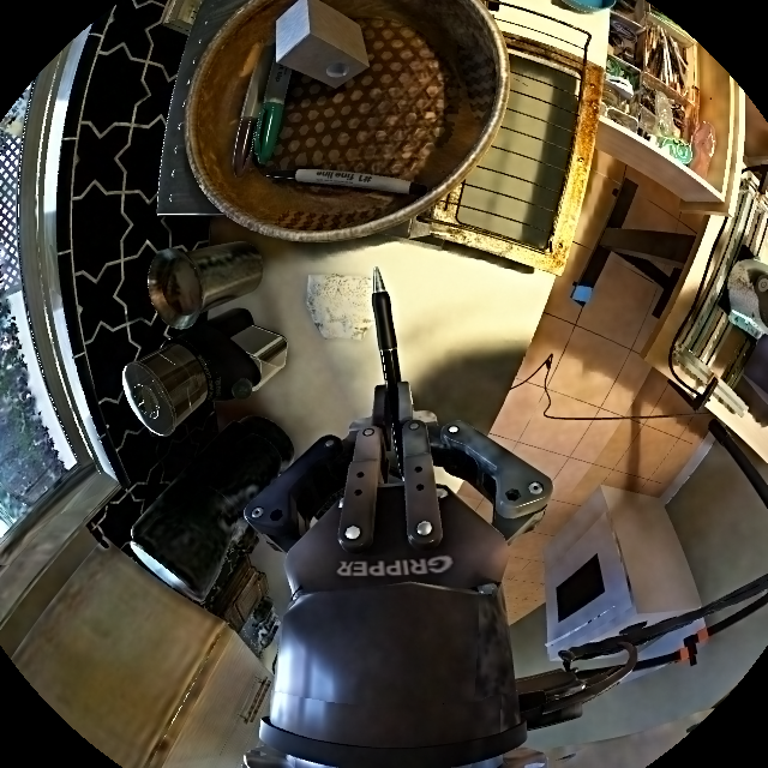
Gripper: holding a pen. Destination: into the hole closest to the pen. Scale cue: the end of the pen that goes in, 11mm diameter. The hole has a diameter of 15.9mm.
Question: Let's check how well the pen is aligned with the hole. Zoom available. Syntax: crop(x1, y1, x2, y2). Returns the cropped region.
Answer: crop(190, 30, 570, 410)
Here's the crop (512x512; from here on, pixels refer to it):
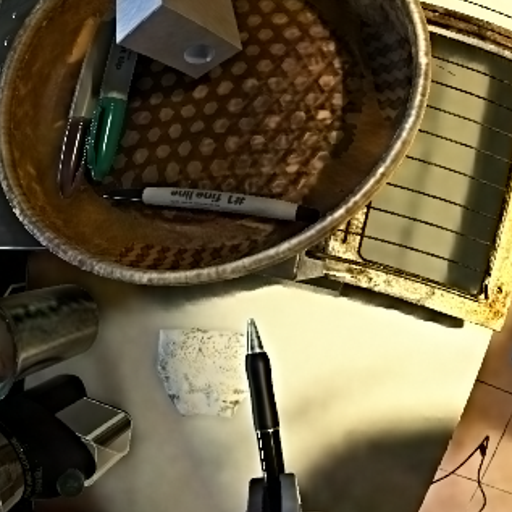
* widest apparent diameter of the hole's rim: 31 px
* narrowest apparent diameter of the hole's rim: 19 px
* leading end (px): [250, 318]
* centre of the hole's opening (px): [199, 54]
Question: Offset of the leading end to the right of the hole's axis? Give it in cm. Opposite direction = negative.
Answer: +0.46
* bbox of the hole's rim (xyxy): [183, 44, 214, 63]
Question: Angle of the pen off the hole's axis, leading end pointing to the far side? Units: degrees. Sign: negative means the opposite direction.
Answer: -5
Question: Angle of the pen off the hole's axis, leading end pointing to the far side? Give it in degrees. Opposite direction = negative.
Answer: -5
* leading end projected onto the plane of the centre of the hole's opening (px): [208, 56]
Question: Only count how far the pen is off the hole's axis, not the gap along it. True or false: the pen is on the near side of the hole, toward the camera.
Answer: False
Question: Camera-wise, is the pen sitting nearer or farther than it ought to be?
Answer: farther
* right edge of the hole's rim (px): [214, 51]
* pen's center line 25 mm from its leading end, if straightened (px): [259, 376]
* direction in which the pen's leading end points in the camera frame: [-0.15, -0.95, -0.26]
